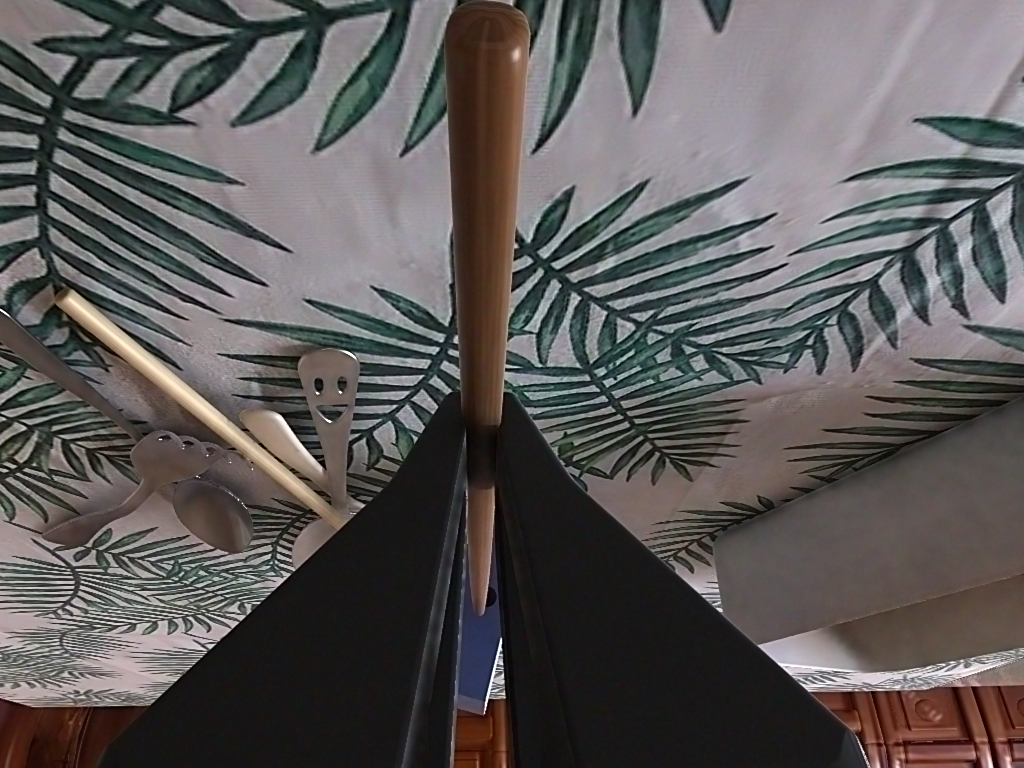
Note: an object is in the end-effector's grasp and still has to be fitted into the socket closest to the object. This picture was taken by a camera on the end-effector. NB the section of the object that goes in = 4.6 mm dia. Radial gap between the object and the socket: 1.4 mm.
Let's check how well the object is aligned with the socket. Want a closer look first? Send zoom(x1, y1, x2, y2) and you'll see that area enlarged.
zoom(440, 560, 540, 660)
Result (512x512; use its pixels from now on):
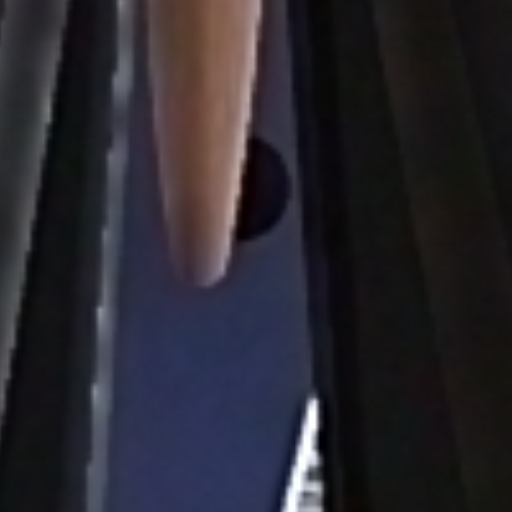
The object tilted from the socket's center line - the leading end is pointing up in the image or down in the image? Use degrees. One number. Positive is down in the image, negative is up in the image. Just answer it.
-4.7
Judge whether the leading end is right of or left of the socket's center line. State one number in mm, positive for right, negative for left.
-2
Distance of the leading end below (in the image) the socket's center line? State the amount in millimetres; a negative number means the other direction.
6
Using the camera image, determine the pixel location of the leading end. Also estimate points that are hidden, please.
(199, 261)
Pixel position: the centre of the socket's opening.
(236, 187)
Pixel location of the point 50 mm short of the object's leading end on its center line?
(201, 101)
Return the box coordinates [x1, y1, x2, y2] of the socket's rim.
[181, 132, 290, 242]
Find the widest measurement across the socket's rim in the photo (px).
110 px
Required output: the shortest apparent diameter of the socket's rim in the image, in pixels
109 px
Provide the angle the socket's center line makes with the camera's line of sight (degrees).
15.2 degrees
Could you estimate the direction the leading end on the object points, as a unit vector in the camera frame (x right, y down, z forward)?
[-0.04, 0.46, 0.89]
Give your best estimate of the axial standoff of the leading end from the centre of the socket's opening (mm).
5 mm
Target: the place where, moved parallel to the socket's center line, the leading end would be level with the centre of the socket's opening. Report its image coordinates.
(198, 280)
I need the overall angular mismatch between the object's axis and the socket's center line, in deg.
4.7 degrees
